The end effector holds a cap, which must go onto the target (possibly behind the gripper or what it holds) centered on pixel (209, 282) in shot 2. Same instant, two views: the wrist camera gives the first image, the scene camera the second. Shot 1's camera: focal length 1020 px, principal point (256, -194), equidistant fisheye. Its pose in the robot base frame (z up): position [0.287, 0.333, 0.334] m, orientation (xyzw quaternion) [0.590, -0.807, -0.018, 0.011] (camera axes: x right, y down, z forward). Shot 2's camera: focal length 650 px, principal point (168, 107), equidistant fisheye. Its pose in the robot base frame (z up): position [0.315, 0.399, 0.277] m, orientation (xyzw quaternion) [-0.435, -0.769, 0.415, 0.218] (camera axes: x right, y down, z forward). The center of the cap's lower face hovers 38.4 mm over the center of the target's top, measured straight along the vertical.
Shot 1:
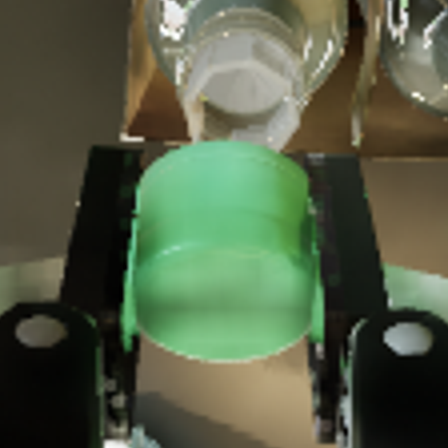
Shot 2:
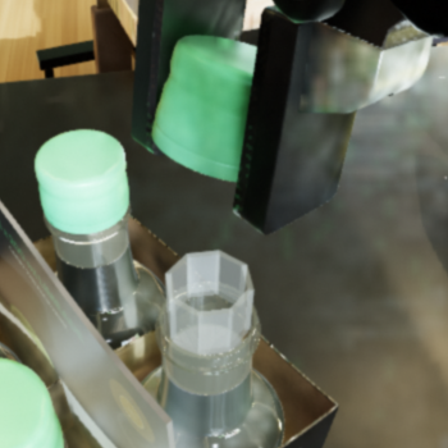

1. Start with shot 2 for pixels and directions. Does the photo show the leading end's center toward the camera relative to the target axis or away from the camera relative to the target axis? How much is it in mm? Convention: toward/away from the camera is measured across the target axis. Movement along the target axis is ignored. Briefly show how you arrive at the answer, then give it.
Shot 2: leading end at (217, 151), target at (209, 282)
Shot 1: leading end at (225, 204), target at (241, 113)
Let g be the gap along the axis, d the offset away from shot 2's camera, and s the offset to the right in shot 2
s ≈ 1.0 mm
In shot 2 it looks 24.1 mm out along the axis: 0.65 g + 0.76 d = 24.1
In shot 1 it looks -1.5 mm across the axis (right is positive): 0.75 d - 0.66 s = -1.5
Solving: g = 38.4 mm, d = -1.1 mm
=> toward, 1.1 mm

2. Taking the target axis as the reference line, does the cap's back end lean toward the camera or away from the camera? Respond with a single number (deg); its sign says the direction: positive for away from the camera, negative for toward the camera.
16

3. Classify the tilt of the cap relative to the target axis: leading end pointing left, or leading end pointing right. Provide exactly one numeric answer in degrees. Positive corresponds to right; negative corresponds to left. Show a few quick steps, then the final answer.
Leading end at (217, 151)
10 mm back along its center line: (232, 101)
If it were straight, that would be at (218, 106)
The difference has a component of 14.7 px right
At about 5.62 px/mm, that's 14.7 / 5.62 = 2.6 mm
Its back end leans asin(2.6 / 10) = 15° that way, so its leading end points left
=> -15
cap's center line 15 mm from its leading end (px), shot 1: (223, 288)
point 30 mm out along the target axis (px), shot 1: (238, 181)
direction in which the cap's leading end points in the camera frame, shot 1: [0.00, -0.41, 0.91]
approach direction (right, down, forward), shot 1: [0.00, -0.04, 1.00]
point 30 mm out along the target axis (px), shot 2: (211, 181)
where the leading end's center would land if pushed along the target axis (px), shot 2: (213, 285)
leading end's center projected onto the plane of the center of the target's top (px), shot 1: (232, 112)
